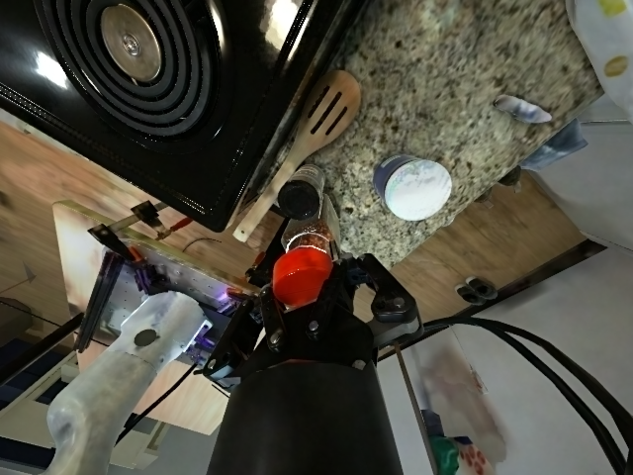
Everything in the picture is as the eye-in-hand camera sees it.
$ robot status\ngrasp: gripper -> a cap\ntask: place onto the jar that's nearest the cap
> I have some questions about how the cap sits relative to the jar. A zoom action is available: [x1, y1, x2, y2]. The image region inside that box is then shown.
[240, 210, 340, 310]
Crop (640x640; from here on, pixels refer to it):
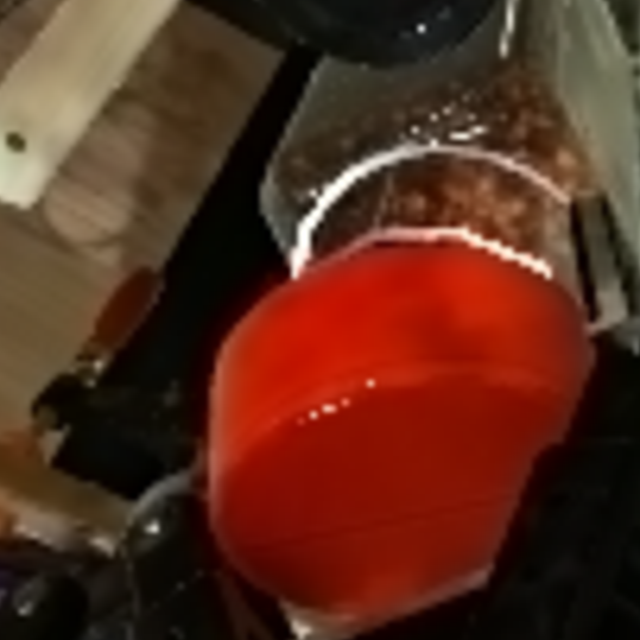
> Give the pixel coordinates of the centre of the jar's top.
(434, 362)
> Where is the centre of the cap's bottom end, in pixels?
(409, 383)
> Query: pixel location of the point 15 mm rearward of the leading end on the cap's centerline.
(419, 469)
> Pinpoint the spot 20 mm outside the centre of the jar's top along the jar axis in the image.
(418, 449)
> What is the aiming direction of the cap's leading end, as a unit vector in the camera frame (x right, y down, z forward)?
[-0.14, -0.65, 0.75]
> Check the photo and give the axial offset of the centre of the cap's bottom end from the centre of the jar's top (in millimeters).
11.5
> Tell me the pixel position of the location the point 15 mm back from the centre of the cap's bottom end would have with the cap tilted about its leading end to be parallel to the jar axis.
(394, 454)
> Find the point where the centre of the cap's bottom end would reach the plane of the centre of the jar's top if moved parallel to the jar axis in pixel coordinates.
(419, 336)
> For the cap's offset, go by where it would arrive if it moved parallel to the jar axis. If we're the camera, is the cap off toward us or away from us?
toward us
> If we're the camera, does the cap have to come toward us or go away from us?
away from us
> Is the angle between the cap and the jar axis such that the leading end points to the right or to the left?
Left
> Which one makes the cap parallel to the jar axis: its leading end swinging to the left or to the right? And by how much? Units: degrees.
14° right
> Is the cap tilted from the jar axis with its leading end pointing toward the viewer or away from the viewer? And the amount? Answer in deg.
10° toward
